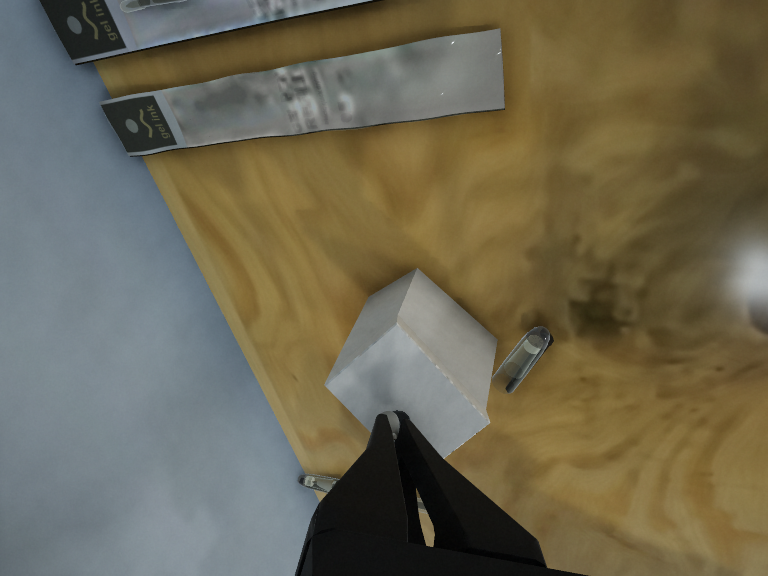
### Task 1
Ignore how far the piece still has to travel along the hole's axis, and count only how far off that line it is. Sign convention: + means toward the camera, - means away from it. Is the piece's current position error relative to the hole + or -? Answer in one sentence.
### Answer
The error is +.

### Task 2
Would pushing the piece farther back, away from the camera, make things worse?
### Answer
No

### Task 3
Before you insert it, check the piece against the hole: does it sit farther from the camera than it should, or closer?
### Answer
Closer

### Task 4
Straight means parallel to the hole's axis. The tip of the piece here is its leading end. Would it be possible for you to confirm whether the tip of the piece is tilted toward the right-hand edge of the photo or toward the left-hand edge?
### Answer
It is tilted toward the left-hand edge.

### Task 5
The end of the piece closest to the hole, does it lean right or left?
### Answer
It leans left.

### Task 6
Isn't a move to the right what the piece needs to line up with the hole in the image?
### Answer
Yes

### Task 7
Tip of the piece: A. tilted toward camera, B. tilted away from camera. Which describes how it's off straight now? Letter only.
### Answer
B

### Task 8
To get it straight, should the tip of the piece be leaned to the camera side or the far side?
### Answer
Lean it 8° to the camera side.

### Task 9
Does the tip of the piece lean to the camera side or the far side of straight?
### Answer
It leans to the far side, by 8°.
